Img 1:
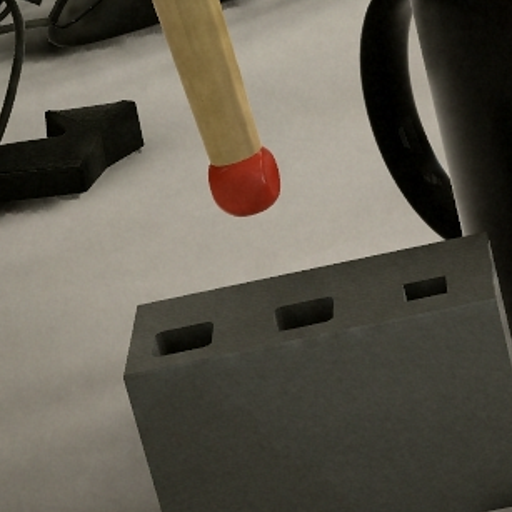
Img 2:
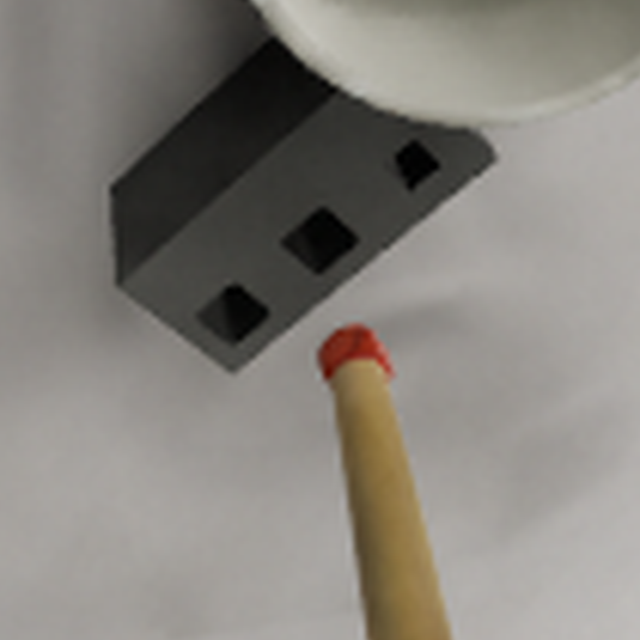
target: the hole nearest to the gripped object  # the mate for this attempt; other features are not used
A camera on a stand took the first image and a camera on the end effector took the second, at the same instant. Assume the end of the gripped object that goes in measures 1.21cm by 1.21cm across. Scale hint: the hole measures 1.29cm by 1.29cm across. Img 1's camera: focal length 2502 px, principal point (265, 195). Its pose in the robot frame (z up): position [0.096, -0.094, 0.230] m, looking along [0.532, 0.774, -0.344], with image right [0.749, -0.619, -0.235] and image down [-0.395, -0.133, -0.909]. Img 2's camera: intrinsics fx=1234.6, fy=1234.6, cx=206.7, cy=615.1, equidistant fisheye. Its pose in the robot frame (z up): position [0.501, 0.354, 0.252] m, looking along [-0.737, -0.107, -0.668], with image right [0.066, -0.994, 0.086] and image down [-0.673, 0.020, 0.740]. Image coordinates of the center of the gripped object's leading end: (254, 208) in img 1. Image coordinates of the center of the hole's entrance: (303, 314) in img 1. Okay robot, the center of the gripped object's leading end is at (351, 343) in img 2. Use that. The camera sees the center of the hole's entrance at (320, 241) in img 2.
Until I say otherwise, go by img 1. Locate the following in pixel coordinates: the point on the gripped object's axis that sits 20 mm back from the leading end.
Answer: (224, 118)
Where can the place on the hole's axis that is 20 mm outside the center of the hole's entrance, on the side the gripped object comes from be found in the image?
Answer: (280, 227)
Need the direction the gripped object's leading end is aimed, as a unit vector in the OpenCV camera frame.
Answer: [0.29, 0.90, 0.33]
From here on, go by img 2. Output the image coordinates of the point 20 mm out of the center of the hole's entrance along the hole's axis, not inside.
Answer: (336, 291)
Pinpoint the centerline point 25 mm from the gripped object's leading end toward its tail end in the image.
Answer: (368, 425)
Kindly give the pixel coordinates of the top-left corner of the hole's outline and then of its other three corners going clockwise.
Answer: (278, 242), (322, 204), (362, 240), (318, 277)
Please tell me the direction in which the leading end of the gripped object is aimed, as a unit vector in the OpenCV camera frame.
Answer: [-0.04, -0.76, 0.64]
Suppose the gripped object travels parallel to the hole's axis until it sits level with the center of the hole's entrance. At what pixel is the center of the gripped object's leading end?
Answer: (329, 270)
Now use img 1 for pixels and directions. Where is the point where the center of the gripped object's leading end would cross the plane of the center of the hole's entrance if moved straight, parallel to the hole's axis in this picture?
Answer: (285, 331)
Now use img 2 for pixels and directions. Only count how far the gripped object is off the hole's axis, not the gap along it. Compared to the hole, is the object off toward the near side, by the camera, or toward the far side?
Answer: Toward the far side, 8 mm.
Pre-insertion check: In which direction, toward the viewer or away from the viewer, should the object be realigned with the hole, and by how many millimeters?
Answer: Toward the viewer, 8 mm
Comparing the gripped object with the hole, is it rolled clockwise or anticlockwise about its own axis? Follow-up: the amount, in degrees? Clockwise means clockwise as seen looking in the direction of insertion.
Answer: 11 degrees clockwise
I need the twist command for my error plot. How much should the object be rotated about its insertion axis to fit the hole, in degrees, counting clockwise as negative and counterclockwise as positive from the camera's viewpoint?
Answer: 11°
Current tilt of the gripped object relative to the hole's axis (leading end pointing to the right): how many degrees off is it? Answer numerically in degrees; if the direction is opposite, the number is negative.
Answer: +3
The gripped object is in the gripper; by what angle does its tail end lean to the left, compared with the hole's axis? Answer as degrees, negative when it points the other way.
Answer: +3
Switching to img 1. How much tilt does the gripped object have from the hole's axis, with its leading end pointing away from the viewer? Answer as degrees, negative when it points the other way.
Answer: -1
